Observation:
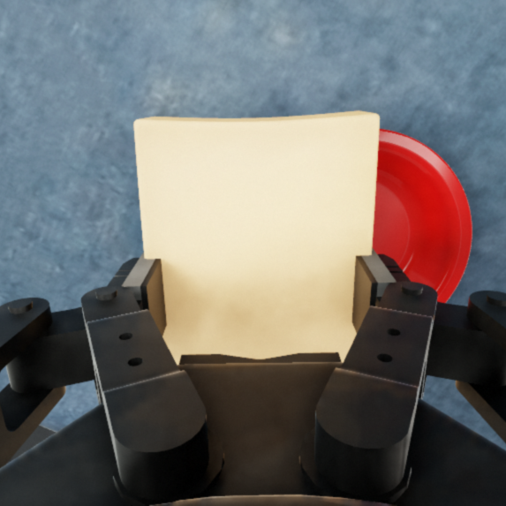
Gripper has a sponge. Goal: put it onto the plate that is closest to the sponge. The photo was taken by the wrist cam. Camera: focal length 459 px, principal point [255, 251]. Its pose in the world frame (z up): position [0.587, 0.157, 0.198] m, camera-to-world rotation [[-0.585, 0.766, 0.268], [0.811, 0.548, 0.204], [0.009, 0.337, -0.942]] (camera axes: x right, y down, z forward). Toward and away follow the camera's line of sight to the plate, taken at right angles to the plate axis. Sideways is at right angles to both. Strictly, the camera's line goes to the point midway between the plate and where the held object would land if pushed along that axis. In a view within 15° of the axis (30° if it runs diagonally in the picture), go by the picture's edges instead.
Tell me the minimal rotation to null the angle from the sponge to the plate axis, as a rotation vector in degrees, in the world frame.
[-1, 0, 0]

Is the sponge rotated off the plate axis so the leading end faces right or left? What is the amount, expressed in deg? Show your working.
Leading end at [257, 264]
20 mm back along its center line: [258, 286]
If it were straight, that would be at [258, 287]
The difference has a component of 0.1 px left
At about 3.17 px/mm, that's 0.1 / 3.17 = 0.0 mm
Its back end leans asin(0.0 / 20) = 0° that way
=> 0°

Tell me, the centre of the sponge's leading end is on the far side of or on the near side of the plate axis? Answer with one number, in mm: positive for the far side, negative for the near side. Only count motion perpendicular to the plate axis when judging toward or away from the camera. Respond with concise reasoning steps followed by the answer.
Leading end at [257, 264], plate at [355, 248]
Gap along the axis ≈ 29.0 mm
Pushed straight on, it lands at [256, 239]
Its miss has a component of 41.7 px to the near side
Scale that way ≈ 2.26 px/mm
Offset = 41.7 / 2.26 = 18.5 mm
=> -18.5

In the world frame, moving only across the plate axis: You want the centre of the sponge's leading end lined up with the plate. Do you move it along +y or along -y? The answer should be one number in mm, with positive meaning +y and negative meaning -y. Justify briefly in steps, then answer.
Move right ≈ 37.2 mm, along [-0.83, 0.55, 0.00]
Move to the far side ≈ 18.4 mm, along [0.55, 0.83, 0.00]
y: 37.2 × 0.55 + 18.4 × 0.83 = 35.7 mm
=> 35.7

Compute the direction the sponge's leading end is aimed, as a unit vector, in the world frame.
[0.01, 0.02, -1.00]

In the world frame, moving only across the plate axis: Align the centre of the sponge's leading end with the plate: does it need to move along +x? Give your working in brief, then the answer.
Move right ≈ 37.2 mm, along [-0.83, 0.55, 0.00]
Move to the far side ≈ 18.4 mm, along [0.55, 0.83, 0.00]
x: 37.2 × -0.83 + 18.4 × 0.55 = -20.8 mm
=> No

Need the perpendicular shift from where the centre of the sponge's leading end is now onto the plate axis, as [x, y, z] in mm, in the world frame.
[-20.8, 35.9, 0.0]
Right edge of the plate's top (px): [471, 207]
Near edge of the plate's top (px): [319, 135]
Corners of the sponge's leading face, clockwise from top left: [145, 116], [364, 110], [350, 385], [171, 389]
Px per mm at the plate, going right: 2.4
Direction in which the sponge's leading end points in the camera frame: [0.00, -0.32, 0.95]
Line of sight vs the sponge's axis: 20°
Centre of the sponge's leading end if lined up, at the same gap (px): [373, 274]
